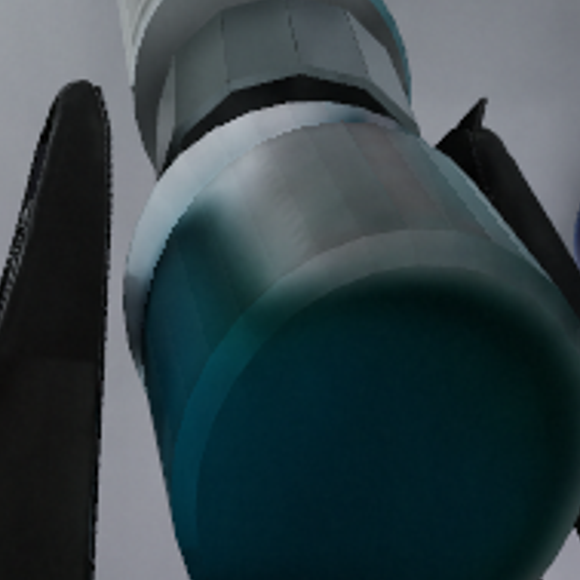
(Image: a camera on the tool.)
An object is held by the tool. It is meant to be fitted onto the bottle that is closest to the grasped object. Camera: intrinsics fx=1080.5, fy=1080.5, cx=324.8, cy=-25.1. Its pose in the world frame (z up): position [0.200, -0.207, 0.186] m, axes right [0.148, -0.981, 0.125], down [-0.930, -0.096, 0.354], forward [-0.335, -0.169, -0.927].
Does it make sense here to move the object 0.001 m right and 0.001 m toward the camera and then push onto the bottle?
Not yet. Tilt the object's rear end 6° left, pivoting on its leading end. Then make that move, and slide it straight on.
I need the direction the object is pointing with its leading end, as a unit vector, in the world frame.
[-0.06, 0.09, -0.99]
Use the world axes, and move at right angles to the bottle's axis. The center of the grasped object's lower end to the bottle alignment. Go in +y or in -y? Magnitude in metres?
-y, 0.001 m
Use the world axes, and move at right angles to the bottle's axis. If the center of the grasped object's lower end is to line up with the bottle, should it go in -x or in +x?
+x
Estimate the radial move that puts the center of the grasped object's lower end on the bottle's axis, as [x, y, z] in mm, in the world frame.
[1.1, -0.6, 0.0]
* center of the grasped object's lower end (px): [308, 307]
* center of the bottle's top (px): [295, 189]
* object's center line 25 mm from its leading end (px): [377, 506]
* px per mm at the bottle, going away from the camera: 7.7
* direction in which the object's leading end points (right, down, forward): [-0.22, -0.30, 0.93]
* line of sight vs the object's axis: 37°
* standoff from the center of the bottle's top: 0.019 m
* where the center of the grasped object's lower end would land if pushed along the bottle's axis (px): [289, 197]
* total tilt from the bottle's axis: 6°
